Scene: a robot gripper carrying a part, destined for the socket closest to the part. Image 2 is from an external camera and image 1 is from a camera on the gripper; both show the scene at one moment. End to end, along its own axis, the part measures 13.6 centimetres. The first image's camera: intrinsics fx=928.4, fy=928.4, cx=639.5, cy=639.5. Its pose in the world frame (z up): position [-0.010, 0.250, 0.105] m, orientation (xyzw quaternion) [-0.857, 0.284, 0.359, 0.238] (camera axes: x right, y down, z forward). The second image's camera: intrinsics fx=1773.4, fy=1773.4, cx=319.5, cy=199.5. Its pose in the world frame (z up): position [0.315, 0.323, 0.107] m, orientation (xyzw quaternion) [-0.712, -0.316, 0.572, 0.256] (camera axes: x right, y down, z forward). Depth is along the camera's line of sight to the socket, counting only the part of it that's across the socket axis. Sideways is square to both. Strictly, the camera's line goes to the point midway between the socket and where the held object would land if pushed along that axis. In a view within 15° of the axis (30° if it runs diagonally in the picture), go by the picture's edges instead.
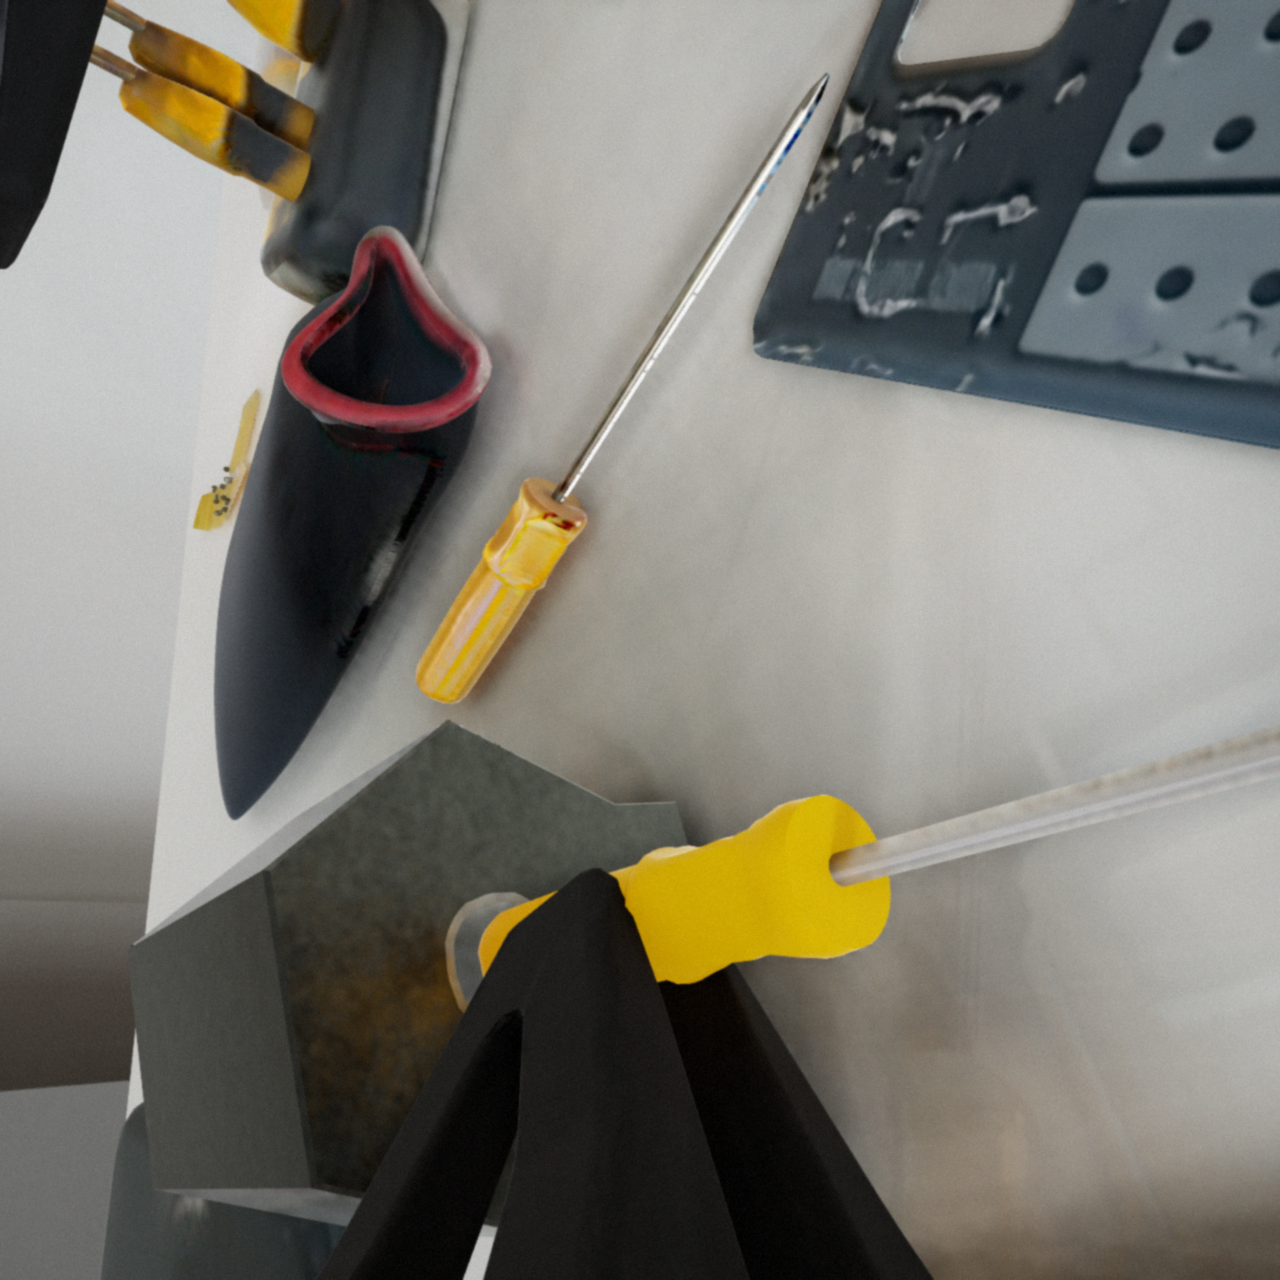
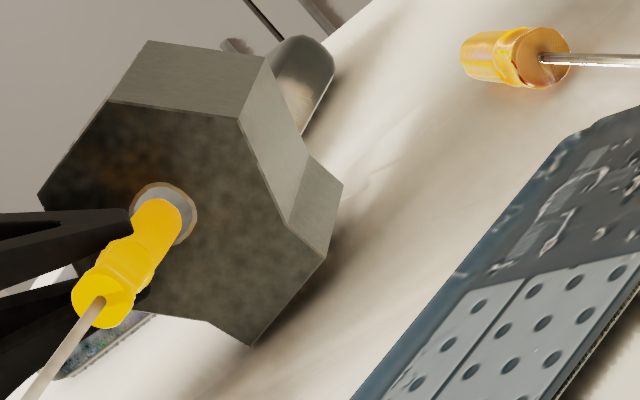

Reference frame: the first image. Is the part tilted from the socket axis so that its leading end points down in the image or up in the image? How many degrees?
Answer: 0°

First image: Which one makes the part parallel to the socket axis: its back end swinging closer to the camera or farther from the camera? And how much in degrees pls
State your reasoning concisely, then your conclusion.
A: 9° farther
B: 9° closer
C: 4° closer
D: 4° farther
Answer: If it were straight, the part would be seen about 35° from end-on
It's seen about 31° from end-on
Its back end leans 35 - 31 = 4° closer to the camera, so its leading end points farther from the camera
Answer: D

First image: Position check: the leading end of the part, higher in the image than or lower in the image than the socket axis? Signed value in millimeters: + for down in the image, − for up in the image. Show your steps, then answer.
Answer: Leading end at [513, 958], socket at [504, 959]
Gap along the axis ≈ 1.8 mm
Pushed straight in, it lands at [504, 961]
Its miss has a component of 1.9 px down in the image
Scale that way ≈ 8.72 px/mm
Offset = 1.9 / 8.72 = 0.2 mm
Answer: 0.2
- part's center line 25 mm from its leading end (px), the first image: [641, 923]
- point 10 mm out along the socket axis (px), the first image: [553, 944]
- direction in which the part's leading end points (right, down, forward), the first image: [-0.60, 0.38, 0.70]
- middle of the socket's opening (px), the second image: [162, 214]
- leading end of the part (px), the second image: [160, 218]
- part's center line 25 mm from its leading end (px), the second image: [133, 256]
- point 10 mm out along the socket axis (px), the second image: [154, 230]
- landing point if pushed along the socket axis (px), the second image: [162, 215]
